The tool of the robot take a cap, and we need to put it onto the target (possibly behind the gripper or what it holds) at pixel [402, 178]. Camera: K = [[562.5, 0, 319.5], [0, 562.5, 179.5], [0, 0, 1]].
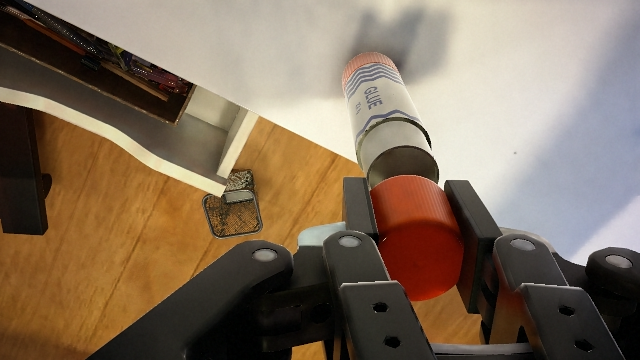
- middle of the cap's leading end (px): (404, 214)
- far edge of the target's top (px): (411, 207)
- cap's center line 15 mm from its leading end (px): (412, 243)
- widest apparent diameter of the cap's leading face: 92 px
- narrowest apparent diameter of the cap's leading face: 76 px
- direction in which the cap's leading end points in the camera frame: [-0.01, -0.47, 0.88]
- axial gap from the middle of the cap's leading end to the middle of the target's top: 16 mm
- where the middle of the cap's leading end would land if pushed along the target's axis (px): (396, 187)
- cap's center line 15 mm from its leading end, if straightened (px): (413, 243)
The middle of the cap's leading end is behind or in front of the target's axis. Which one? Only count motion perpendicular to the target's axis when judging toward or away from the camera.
behind
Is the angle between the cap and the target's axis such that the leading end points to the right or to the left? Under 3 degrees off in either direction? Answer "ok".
ok
